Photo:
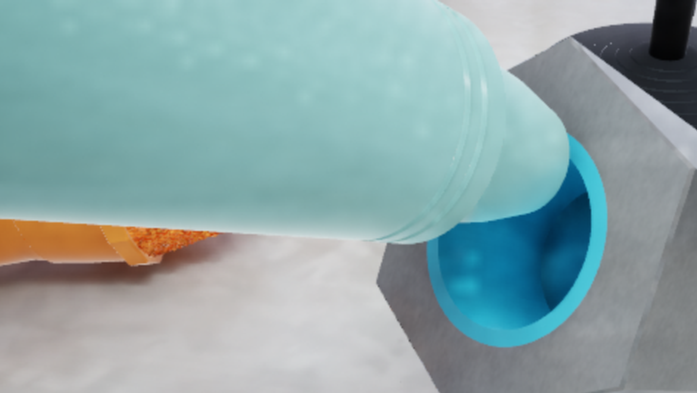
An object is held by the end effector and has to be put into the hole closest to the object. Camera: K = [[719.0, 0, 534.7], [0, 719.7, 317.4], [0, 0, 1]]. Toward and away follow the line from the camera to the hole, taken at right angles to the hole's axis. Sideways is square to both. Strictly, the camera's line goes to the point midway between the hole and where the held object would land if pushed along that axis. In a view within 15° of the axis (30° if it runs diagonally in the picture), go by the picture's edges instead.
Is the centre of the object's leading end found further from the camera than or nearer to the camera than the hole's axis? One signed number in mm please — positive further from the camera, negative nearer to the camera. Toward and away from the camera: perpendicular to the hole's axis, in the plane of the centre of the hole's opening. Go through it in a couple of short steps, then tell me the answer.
Leading end at (526, 159), hole at (508, 233)
Gap along the axis ≈ 3.0 mm
Pushed straight in, it lands at (537, 164)
Its miss has a component of 3.7 px nearer to the camera
Scale that way ≈ 4.77 px/mm
Offset = 3.7 / 4.77 = 0.8 mm
Answer: -0.8
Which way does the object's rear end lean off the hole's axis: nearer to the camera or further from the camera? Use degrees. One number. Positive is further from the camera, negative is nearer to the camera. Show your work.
If it were straight, the object would be seen about 40° from end-on
It's seen about 35° from end-on
Its rear end leans 40 - 35 = 5° nearer to the camera, so its leading end points further from the camera
Answer: -5
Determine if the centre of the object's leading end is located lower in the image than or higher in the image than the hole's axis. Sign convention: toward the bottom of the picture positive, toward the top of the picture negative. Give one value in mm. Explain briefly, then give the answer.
Leading end at (526, 159), hole at (508, 233)
Gap along the axis ≈ 3.0 mm
Pushed straight in, it lands at (537, 164)
Its miss has a component of 74.7 px toward the top of the picture
Scale that way ≈ 6.25 px/mm
Offset = 74.7 / 6.25 = 12.0 mm
Answer: -12.0
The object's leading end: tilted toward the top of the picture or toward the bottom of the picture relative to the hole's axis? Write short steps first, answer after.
Leading end at (526, 159)
50 mm back along its center line: (248, 79)
If it were straight, that would be at (232, 28)
The difference has a component of 44.4 px toward the bottom of the picture
At about 10.25 px/mm, that's 44.4 / 10.25 = 4.3 mm
Its rear end leans asin(4.3 / 50) = 5° that way, so its leading end points toward the top of the picture
Answer: up
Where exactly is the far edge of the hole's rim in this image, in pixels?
(444, 207)
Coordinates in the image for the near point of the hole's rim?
(583, 264)
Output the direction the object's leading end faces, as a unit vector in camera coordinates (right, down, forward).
[0.54, -0.03, 0.84]
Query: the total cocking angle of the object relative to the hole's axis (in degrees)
8
